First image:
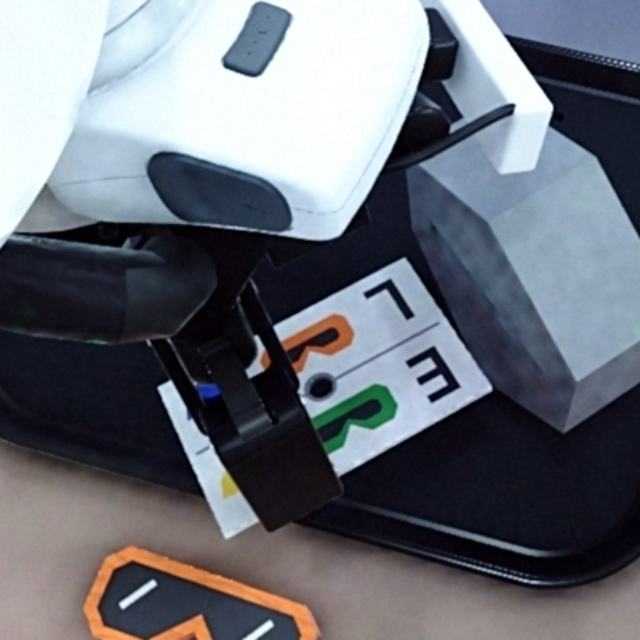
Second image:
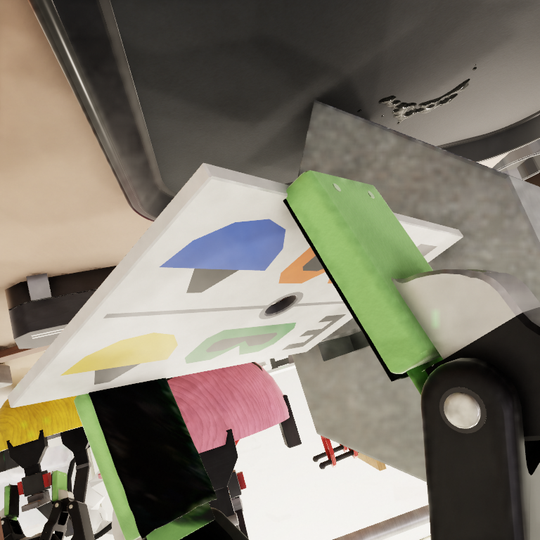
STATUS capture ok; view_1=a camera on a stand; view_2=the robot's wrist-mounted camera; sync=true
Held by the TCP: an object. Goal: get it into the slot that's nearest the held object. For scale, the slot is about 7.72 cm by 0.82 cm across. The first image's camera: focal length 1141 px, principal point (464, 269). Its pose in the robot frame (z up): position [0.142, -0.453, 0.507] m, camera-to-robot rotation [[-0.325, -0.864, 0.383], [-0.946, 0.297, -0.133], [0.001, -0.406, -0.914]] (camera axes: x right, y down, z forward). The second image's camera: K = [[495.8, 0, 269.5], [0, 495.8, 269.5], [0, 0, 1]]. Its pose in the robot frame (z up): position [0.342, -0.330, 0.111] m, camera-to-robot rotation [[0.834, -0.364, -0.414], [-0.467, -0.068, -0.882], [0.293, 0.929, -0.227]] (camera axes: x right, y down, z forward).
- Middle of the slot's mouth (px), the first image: (484, 297)
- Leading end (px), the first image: (446, 320)
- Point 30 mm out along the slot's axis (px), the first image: (418, 338)
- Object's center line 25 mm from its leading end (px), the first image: (390, 351)
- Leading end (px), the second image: (374, 296)
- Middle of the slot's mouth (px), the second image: (398, 323)
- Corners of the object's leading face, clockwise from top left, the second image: (303, 344), (457, 229), (463, 237), (306, 351)
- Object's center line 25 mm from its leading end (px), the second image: (337, 298)
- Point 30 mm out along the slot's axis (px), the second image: (354, 333)
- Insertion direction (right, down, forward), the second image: [0.67, -0.03, 0.74]
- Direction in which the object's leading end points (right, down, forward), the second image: [0.62, 0.02, 0.78]
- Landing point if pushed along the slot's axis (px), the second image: (395, 293)
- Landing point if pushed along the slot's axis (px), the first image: (479, 300)

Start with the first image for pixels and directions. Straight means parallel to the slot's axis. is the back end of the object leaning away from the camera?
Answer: yes

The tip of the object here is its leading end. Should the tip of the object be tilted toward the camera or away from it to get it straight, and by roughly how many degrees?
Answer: Away from the camera, 3°

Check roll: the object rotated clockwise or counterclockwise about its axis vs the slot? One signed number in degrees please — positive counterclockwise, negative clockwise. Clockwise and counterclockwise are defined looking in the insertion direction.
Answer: 13

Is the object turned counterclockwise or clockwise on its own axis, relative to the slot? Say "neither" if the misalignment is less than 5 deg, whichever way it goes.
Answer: Counterclockwise

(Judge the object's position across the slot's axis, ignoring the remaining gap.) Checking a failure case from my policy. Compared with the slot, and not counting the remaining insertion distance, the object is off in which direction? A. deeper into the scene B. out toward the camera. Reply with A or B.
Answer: A

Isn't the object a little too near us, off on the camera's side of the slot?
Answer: No

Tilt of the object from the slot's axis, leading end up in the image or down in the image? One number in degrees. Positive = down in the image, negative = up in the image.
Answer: 4

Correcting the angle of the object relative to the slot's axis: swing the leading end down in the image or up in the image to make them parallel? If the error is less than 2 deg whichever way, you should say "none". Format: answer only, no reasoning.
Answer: Up
